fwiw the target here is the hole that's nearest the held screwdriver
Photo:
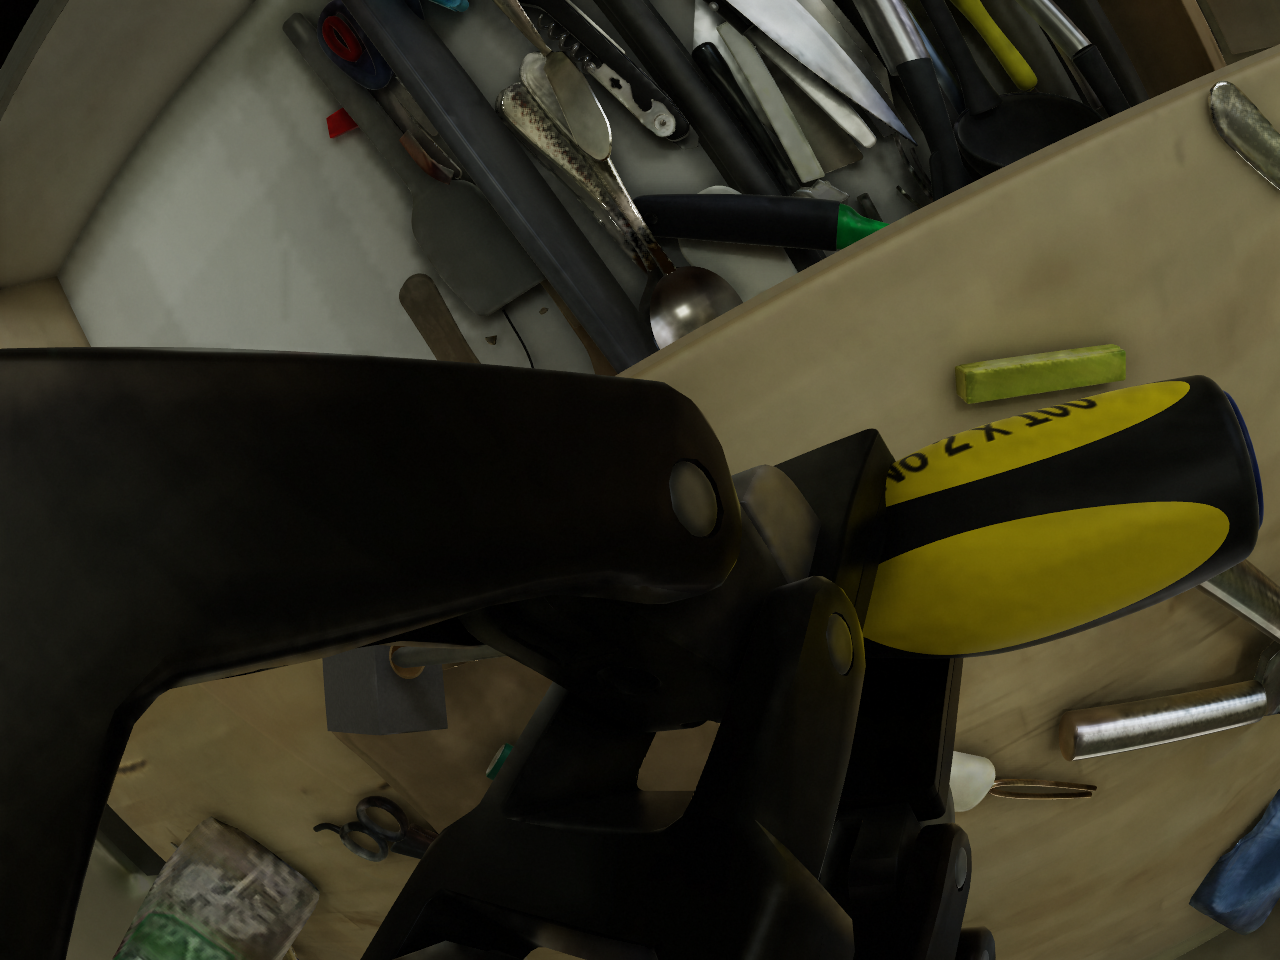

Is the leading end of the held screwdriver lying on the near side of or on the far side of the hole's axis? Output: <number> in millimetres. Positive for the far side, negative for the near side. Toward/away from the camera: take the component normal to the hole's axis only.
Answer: -6.5

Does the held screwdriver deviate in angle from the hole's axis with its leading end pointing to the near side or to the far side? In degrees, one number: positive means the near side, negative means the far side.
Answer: -6

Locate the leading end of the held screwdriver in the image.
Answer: (393, 658)

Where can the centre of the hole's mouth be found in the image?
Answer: (407, 657)

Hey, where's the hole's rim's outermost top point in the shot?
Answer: (405, 637)

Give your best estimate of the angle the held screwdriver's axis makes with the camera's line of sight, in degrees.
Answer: 26

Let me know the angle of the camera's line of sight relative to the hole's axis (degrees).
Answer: 34

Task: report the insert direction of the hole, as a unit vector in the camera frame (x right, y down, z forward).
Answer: [-0.80, 0.26, 0.54]

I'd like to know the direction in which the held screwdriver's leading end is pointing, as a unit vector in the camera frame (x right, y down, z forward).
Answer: [-0.73, 0.28, 0.62]

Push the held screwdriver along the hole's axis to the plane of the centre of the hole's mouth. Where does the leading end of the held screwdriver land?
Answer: (390, 659)

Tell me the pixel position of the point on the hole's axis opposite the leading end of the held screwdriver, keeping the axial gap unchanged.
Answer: (410, 656)

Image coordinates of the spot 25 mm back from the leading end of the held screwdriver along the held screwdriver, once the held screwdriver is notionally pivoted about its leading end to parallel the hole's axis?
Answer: (441, 653)
